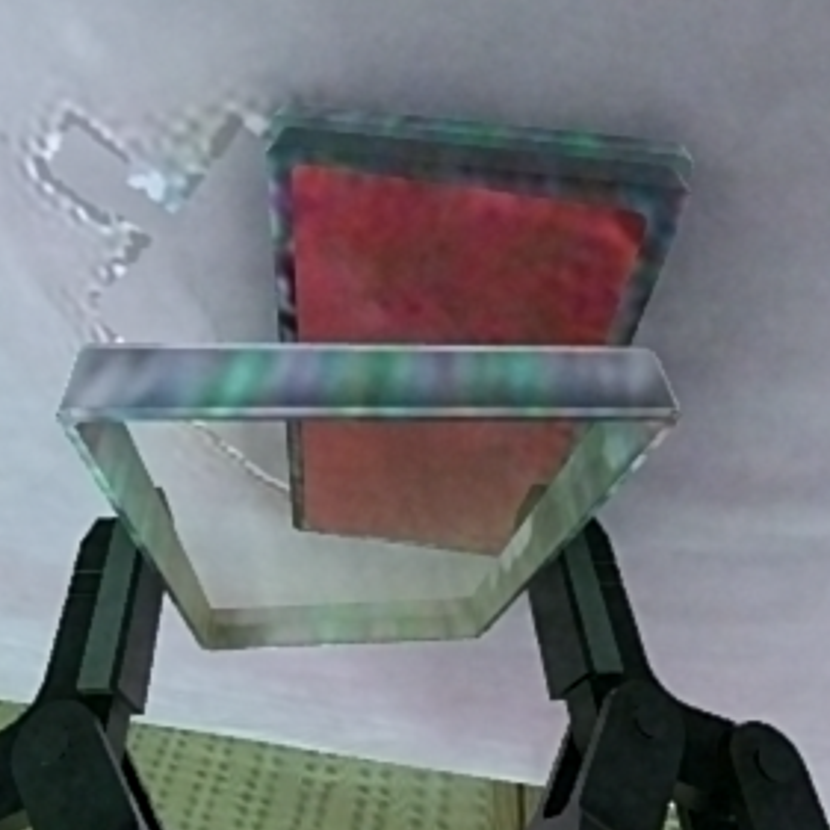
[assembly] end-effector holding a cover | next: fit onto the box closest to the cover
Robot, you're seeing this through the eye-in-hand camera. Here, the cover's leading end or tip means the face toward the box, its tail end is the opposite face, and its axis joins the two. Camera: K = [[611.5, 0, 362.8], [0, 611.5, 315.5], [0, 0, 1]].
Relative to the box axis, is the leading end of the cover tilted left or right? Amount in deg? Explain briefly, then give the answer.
Leading end at (353, 525)
10 mm back along its center line: (355, 573)
If it were straight, that would be at (344, 568)
The difference has a component of 11.3 px right
At about 4.92 px/mm, that's 11.3 / 4.92 = 2.3 mm
Its tail end leans asin(2.3 / 10) = 13° that way, so its leading end points left
Final answer: Left, 13°

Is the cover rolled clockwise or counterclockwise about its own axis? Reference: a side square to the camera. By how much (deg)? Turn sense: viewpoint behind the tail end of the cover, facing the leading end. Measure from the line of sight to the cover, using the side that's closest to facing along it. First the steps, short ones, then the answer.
Across its leading end, its midline runs from (163, 527) to (536, 522)
Square to the camera, that would run from (165, 532) to (538, 518)
So it's rolled about 4° clockwise
Final answer: Clockwise, 4°

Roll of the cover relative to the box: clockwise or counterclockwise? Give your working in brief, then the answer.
Across its leading end, its midline runs from (163, 527) to (536, 522)
Matched to the box, that would run from (165, 531) to (538, 519)
So it's rolled about 3° clockwise
Final answer: Clockwise

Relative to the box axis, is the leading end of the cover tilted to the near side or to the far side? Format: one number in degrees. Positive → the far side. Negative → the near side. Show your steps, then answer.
If it were straight, the cover would be seen about 57° from end-on
It's seen about 69° from end-on
Its tail end leans 69 - 57 = 12° to the far side, so its leading end points to the near side
Final answer: -12

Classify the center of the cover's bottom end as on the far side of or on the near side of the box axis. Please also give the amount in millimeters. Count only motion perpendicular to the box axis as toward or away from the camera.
Far side, 10.7 mm

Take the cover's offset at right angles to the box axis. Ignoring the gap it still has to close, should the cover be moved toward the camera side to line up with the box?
Yes

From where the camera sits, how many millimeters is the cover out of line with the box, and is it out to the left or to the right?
13.4 mm, to the left

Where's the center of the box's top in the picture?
(434, 409)

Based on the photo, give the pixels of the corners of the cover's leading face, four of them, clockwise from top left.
(70, 341), (664, 346), (476, 604), (204, 610)

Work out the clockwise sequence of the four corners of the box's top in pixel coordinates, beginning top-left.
(261, 142), (697, 187), (542, 575), (290, 529)

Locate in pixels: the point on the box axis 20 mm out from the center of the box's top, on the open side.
(426, 476)

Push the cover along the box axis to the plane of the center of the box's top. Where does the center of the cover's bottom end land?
(375, 428)
